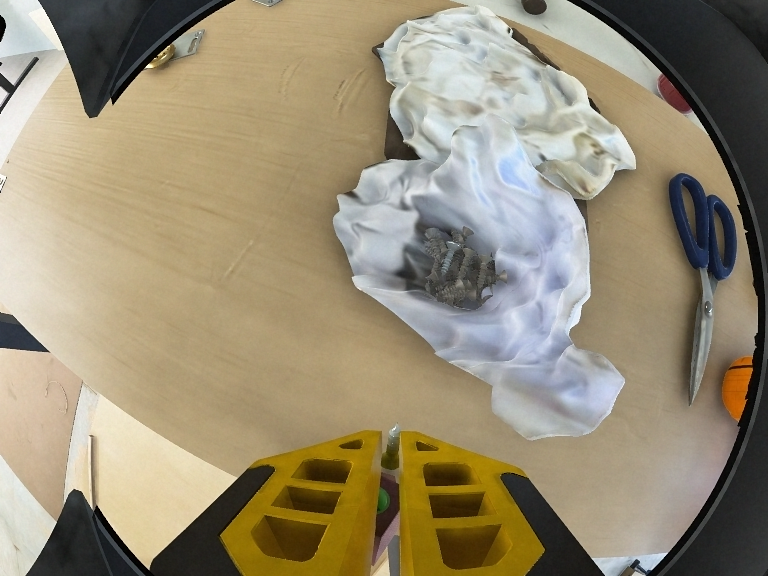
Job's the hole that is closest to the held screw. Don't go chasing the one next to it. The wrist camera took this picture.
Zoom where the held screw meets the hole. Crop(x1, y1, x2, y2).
crop(300, 400, 450, 550)
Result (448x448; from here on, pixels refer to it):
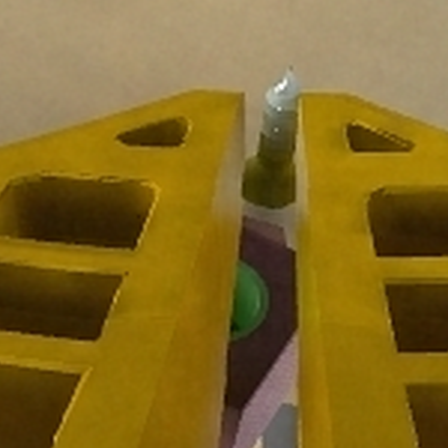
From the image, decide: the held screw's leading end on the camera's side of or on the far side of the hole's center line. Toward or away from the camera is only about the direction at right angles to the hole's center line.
Far side
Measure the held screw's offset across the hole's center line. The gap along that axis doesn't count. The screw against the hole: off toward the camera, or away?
away
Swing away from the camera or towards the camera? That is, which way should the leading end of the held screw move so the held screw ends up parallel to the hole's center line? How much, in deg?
1° towards
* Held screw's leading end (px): (269, 186)
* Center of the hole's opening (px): (208, 295)
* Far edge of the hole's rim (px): (216, 259)
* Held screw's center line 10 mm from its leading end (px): (282, 116)
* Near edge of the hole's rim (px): (200, 334)
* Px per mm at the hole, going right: 9.5
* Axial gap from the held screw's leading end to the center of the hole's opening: 16 mm
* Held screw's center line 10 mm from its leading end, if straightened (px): (284, 116)
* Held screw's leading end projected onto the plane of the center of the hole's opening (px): (248, 282)
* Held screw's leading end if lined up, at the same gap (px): (225, 201)
